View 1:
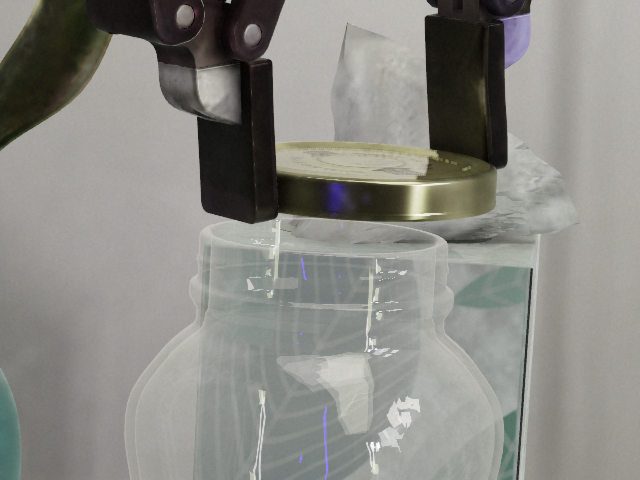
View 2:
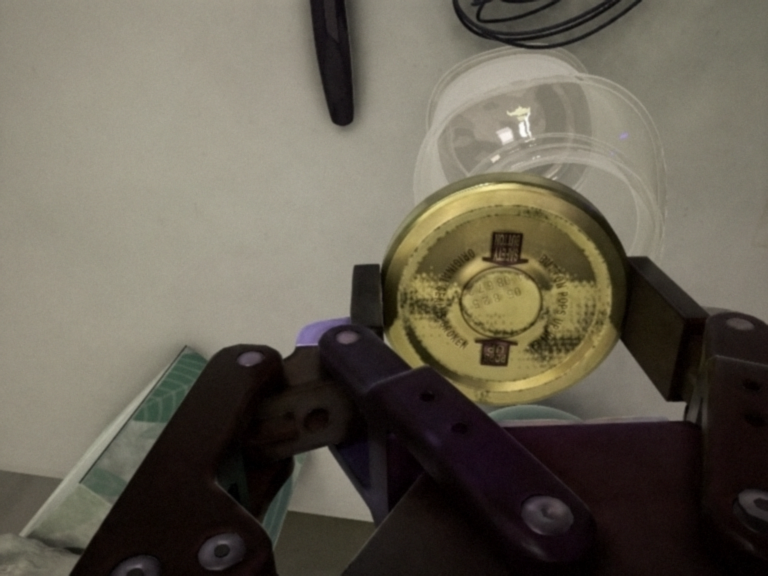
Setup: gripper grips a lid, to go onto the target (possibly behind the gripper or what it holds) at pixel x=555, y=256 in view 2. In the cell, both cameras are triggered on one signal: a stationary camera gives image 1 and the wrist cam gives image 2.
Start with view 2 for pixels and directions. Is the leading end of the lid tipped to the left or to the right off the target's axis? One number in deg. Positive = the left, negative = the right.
1

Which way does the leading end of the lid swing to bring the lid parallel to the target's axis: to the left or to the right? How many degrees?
right, 1°
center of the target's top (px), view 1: (324, 235)
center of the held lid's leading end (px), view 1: (357, 198)

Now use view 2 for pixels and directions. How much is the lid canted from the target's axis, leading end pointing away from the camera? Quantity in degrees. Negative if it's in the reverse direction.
1
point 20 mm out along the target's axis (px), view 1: (328, 150)
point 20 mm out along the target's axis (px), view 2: (567, 288)
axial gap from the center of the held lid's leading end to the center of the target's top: 6.9 mm
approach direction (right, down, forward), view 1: [-0.05, 0.99, 0.15]

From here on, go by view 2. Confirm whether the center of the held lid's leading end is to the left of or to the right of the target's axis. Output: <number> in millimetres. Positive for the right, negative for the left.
-17.0
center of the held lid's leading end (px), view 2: (499, 289)
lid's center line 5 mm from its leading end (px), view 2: (500, 297)

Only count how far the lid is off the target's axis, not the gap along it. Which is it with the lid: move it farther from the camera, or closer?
Move it closer to the camera, 2.5 mm.
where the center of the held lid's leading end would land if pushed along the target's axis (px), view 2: (497, 278)
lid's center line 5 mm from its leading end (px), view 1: (358, 178)
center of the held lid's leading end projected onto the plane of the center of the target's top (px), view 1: (356, 227)
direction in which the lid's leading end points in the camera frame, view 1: [-0.05, 0.98, 0.17]
